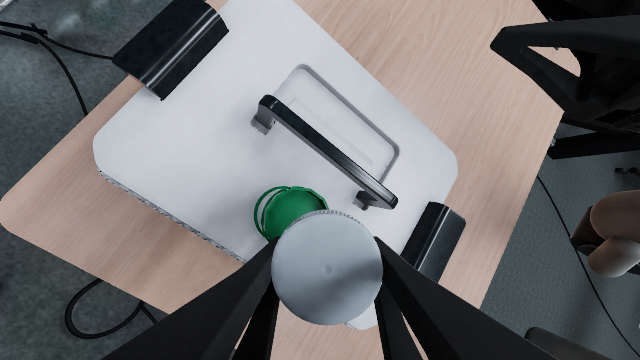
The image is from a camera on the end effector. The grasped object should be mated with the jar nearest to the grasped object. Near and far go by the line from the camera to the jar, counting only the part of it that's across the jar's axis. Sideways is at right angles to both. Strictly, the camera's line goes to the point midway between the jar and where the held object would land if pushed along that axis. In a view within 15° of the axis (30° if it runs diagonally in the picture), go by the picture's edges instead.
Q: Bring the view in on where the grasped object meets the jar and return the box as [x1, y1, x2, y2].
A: [240, 150, 440, 350]
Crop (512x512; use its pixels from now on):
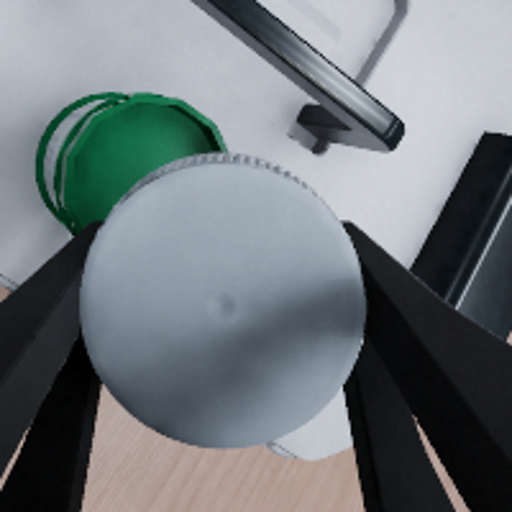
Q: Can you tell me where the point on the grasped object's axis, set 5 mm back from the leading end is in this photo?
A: [221, 296]
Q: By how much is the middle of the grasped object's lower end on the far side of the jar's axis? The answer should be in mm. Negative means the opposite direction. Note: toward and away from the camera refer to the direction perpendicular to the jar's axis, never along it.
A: 9.8
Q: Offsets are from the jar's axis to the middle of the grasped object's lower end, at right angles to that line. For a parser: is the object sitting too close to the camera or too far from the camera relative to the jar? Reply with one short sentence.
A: It is too far from the camera.
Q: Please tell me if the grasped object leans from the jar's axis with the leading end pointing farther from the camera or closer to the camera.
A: farther
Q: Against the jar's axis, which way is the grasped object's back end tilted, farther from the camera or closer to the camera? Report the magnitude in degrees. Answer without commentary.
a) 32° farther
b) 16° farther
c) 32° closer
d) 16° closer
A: d
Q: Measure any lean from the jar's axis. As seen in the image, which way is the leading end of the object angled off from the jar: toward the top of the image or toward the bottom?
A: top
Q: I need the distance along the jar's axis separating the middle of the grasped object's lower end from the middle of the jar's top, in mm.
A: 29.7 mm
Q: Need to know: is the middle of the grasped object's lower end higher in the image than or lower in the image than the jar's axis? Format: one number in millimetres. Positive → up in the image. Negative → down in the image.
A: -8.8
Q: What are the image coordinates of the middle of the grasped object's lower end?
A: [222, 285]
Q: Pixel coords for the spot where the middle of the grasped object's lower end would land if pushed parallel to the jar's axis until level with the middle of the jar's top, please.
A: [170, 246]
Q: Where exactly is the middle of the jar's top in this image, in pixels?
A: [152, 183]
